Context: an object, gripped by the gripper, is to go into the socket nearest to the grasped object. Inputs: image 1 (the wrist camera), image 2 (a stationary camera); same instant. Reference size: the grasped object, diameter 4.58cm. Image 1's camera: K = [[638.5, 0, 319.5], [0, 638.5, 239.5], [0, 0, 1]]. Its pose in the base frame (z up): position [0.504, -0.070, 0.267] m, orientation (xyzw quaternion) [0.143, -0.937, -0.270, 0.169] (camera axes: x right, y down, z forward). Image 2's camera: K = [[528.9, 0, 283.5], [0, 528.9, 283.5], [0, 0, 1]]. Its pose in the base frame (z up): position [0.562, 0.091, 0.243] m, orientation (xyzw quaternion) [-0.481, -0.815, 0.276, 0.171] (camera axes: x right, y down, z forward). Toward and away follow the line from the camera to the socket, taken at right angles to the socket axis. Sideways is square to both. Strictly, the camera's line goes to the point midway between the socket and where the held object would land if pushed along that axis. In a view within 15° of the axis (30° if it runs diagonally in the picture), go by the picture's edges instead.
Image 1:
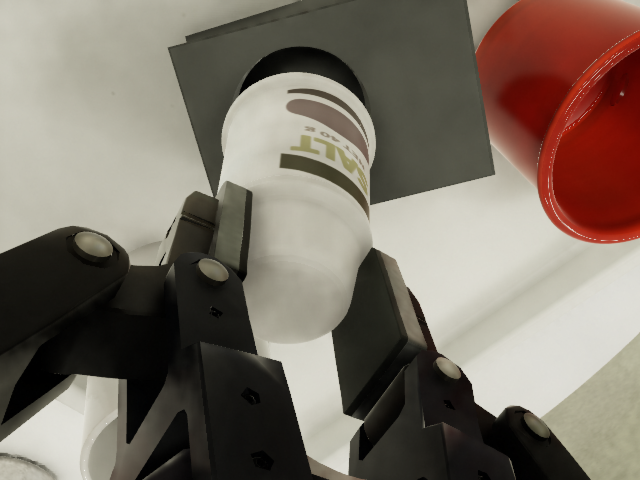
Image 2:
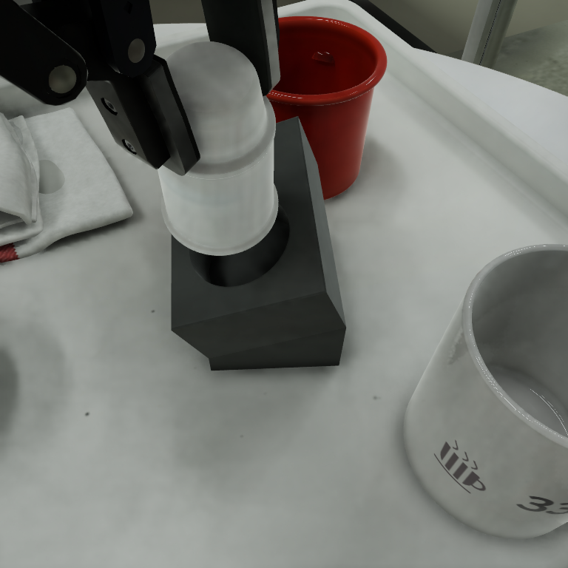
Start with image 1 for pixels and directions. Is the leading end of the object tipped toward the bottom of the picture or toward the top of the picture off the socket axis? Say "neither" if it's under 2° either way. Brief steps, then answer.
Leading end at (298, 143)
50 mm back along its center line: (289, 250)
If it were straight, that would be at (296, 178)
The difference has a component of 76.4 px toward the bottom of the picture
At about 4.15 px/mm, that's 76.4 / 4.15 = 18.4 mm
Its back end leans asin(18.4 / 50) = 22° that way, so its leading end points toward the top of the picture
Final answer: Up
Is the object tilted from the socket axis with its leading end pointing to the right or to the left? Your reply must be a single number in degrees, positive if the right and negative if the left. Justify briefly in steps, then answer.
Leading end at (298, 143)
50 mm back along its center line: (289, 250)
If it were straight, that would be at (296, 178)
The difference has a component of 8.4 px to the left
At about 4.3 px/mm, that's 8.4 / 4.3 = 2.0 mm
Its back end leans asin(2.0 / 50) = 2° that way, so its leading end points to the right
Final answer: 2
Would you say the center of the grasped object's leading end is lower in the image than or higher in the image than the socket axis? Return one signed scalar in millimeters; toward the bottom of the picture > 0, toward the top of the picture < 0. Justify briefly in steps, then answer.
Leading end at (298, 143), socket at (301, 119)
Gap along the axis ≈ 27.0 mm
Pushed straight in, it lands at (299, 130)
Its miss has a component of 10.7 px toward the bottom of the picture
Scale that way ≈ 2.96 px/mm
Offset = 10.7 / 2.96 = 3.6 mm
Final answer: 3.6
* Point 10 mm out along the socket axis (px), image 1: (300, 123)
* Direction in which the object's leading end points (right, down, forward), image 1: [0.02, -0.63, 0.77]
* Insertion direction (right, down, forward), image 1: [-0.02, -0.30, 0.95]
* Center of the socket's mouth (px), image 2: (238, 238)
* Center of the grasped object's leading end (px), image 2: (220, 204)
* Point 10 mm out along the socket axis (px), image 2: (229, 226)
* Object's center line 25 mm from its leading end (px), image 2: (216, 167)
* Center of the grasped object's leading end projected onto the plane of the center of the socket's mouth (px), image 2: (245, 238)
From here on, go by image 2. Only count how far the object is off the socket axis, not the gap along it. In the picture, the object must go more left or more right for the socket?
More left
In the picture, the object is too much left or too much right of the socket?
Too much right
